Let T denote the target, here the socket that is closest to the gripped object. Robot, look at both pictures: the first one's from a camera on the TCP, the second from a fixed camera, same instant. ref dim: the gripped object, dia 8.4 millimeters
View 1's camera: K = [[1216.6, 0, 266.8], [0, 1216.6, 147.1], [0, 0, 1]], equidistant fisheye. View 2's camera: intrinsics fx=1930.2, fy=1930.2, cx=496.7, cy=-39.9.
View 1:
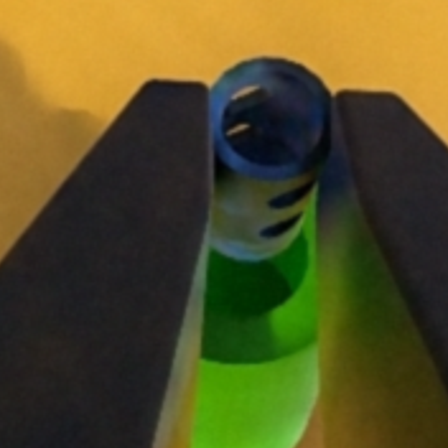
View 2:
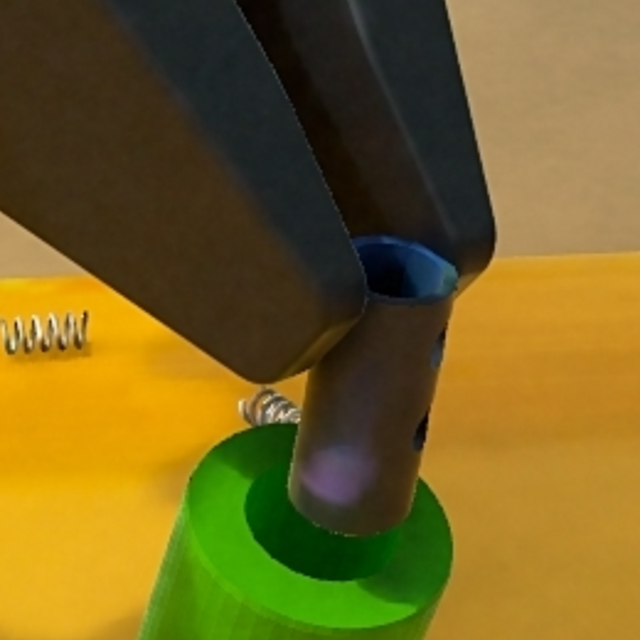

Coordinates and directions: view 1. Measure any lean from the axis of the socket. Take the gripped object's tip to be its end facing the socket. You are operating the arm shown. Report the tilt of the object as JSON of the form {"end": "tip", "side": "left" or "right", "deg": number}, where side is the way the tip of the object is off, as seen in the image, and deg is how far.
{"end": "tip", "side": "left", "deg": 2}
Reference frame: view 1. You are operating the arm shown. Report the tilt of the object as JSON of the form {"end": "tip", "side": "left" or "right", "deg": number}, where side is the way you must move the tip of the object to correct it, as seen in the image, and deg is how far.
{"end": "tip", "side": "right", "deg": 2}
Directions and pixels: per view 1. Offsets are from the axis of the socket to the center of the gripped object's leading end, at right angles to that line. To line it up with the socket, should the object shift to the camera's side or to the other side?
the camera's side
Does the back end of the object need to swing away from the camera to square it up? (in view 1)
Yes
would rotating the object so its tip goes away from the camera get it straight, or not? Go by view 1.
no
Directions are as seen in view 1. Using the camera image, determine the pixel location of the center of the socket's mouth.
(238, 251)
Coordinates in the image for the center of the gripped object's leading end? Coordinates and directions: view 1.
(248, 209)
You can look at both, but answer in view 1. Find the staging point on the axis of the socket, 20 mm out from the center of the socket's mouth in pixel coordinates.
(257, 116)
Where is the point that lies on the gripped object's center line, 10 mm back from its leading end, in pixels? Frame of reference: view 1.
(259, 162)
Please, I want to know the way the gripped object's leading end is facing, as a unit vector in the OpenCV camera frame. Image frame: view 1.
[-0.09, 0.36, 0.93]
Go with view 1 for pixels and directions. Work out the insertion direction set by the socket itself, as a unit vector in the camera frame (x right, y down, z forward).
[-0.08, 0.51, 0.86]
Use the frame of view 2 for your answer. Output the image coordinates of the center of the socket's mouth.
(322, 519)
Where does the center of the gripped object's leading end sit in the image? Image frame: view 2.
(349, 498)
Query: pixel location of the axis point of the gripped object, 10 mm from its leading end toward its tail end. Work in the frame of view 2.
(373, 374)
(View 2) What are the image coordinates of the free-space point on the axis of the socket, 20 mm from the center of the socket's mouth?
(405, 296)
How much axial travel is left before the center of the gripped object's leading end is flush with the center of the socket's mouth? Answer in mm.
3.8 mm
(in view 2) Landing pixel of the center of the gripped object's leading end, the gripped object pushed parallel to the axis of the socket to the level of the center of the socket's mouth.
(333, 539)
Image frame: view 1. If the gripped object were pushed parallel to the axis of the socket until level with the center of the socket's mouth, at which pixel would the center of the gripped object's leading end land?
(244, 231)
